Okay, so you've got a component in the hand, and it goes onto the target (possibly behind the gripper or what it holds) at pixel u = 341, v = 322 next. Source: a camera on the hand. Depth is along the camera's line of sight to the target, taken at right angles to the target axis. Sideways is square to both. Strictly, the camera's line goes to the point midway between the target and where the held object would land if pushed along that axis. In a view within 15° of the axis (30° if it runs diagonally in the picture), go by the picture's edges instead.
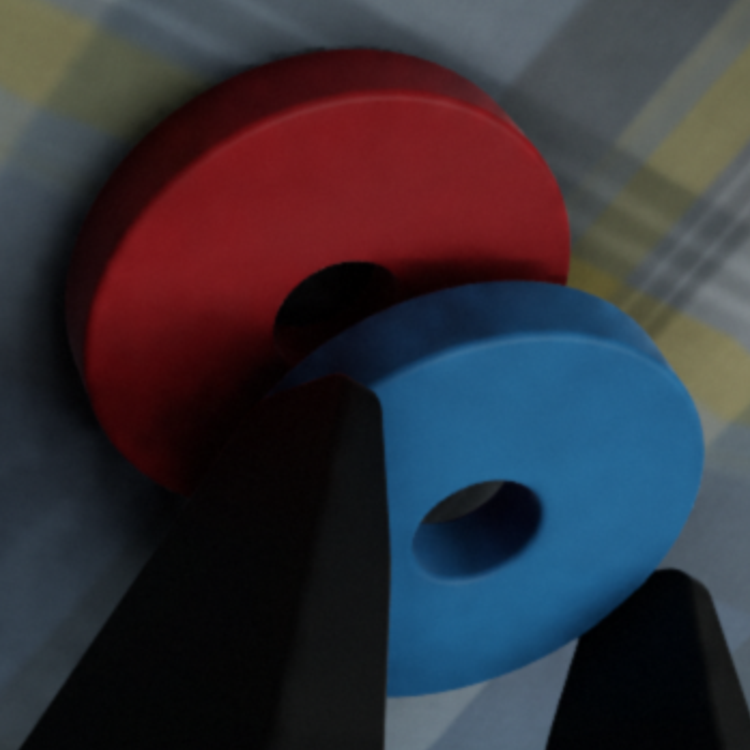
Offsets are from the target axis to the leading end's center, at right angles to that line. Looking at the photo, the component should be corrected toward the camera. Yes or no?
Yes

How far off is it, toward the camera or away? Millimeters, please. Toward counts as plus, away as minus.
-18 mm

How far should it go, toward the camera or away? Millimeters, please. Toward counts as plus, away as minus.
+18 mm

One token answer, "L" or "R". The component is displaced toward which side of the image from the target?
R

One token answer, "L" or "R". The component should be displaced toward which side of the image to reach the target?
L

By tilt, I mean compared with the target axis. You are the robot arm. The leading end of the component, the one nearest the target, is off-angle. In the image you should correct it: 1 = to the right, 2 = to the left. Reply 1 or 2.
2

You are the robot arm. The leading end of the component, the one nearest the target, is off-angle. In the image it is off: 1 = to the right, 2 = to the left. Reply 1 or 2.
1

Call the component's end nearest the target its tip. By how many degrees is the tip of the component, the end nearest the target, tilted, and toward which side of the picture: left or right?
3° to the right
